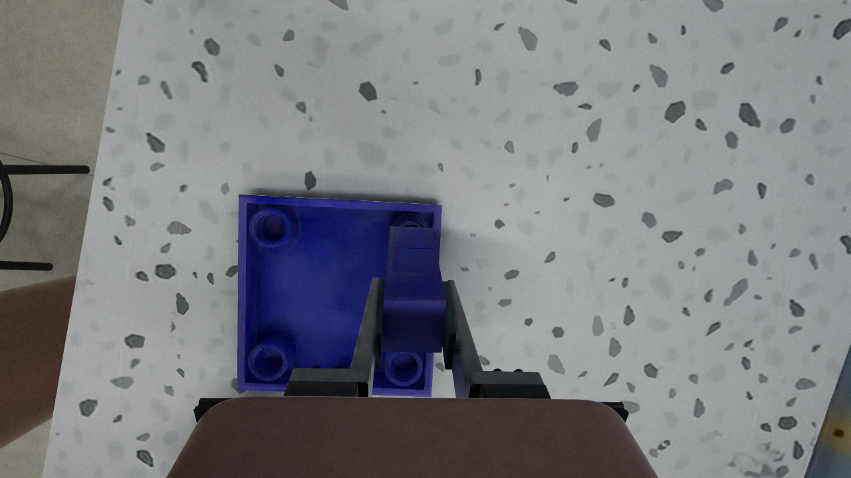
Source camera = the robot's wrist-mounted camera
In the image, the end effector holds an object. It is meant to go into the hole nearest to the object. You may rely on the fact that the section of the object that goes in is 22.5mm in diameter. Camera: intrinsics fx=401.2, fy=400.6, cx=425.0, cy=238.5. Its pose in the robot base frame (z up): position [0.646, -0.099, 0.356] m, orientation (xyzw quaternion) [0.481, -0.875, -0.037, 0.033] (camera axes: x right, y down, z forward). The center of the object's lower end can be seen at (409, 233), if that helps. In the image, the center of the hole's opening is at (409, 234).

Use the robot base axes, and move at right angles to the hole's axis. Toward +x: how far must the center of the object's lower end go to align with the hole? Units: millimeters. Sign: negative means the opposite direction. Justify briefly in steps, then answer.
Move to the right ≈ 0.1 mm, along [-0.54, -0.84, 0.00]
Move toward the bottom of the picture ≈ 2.2 mm, along [-0.84, 0.54, 0.00]
x: 0.1 × -0.54 + 2.2 × -0.84 = -1.9 mm
Final answer: -1.9

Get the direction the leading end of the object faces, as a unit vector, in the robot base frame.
[0.26, -0.13, -0.96]

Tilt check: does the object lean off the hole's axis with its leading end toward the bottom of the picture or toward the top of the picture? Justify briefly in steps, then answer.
Leading end at (409, 233)
50 mm back along its center line: (410, 260)
If it were straight, that would be at (408, 239)
The difference has a component of 21.7 px toward the bottom of the picture
At about 1.51 px/mm, that's 21.7 / 1.51 = 14.4 mm
Its back end leans asin(14.4 / 50) = 17° that way, so its leading end points toward the top of the picture
Final answer: up

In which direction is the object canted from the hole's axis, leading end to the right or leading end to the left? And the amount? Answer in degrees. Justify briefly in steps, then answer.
Leading end at (409, 233)
50 mm back along its center line: (410, 260)
If it were straight, that would be at (408, 239)
The difference has a component of 2.3 px to the right
At about 1.52 px/mm, that's 2.3 / 1.52 = 1.5 mm
Its back end leans asin(1.5 / 50) = 2° that way, so its leading end points to the left
Final answer: left, 2 degrees

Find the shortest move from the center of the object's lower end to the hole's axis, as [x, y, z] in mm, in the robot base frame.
[-1.9, 1.1, 0.0]

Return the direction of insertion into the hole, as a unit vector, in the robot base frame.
[0.00, 0.00, -1.00]

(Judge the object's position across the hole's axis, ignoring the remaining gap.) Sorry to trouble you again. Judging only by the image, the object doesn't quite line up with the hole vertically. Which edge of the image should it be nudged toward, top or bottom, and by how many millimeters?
Bottom, 2.2 mm

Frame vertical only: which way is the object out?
Toward the top
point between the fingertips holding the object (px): (412, 296)
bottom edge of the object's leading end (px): (409, 245)
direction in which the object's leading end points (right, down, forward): [-0.05, -0.38, 0.92]
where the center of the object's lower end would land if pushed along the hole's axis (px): (409, 231)
